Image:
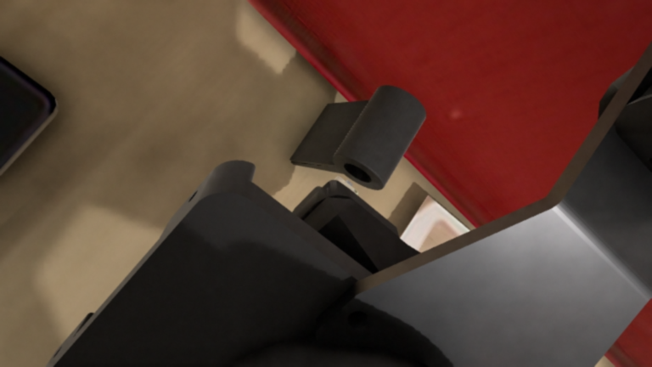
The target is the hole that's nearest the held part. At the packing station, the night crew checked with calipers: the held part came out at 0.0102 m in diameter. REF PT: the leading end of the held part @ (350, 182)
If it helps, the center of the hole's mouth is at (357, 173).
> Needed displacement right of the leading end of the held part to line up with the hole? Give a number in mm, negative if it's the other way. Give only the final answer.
0.6
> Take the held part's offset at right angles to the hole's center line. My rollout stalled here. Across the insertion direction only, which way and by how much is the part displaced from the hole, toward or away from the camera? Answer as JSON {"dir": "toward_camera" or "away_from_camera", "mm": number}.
{"dir": "away_from_camera", "mm": 3.2}
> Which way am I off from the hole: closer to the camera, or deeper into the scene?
Deeper into the scene.
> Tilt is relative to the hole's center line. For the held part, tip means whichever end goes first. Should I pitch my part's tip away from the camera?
Yes.
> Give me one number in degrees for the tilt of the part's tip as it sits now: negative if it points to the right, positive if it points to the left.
-8°
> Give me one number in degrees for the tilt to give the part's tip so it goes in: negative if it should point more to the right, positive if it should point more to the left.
+8°
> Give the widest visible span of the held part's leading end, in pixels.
27 px
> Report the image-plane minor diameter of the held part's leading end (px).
0 px
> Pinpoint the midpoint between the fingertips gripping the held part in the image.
(321, 209)
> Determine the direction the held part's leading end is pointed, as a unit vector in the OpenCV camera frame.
[0.64, -0.77, -0.04]
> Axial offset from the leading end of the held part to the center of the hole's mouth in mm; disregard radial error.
3.5 mm
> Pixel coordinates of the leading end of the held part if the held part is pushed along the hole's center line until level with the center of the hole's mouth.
(354, 174)
